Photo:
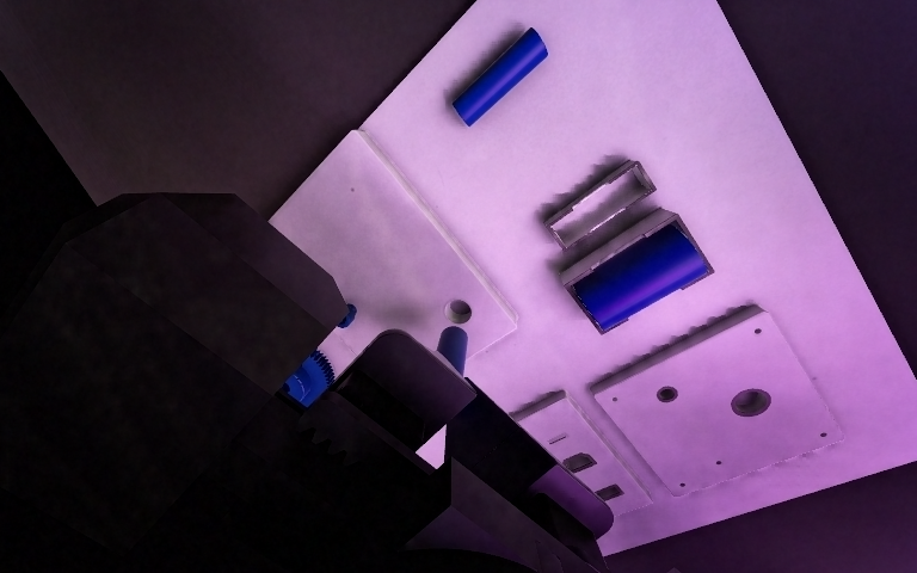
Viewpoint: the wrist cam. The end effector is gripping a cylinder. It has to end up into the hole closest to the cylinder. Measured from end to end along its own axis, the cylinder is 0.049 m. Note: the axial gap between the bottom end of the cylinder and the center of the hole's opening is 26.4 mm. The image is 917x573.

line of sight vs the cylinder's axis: 31°
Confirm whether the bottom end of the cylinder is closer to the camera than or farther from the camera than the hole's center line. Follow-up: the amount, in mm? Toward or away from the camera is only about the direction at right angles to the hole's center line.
farther, 2.8 mm
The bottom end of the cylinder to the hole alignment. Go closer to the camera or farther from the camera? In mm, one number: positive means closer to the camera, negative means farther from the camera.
2.8
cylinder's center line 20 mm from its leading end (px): (450, 358)
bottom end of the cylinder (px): (454, 338)
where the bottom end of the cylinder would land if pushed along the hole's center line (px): (460, 317)
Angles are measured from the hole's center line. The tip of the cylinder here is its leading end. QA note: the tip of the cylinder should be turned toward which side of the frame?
Right
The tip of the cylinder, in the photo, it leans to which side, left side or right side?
left
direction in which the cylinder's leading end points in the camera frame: [0.09, -0.37, 0.92]
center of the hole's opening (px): (458, 312)
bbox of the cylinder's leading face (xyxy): [440, 325, 468, 350]
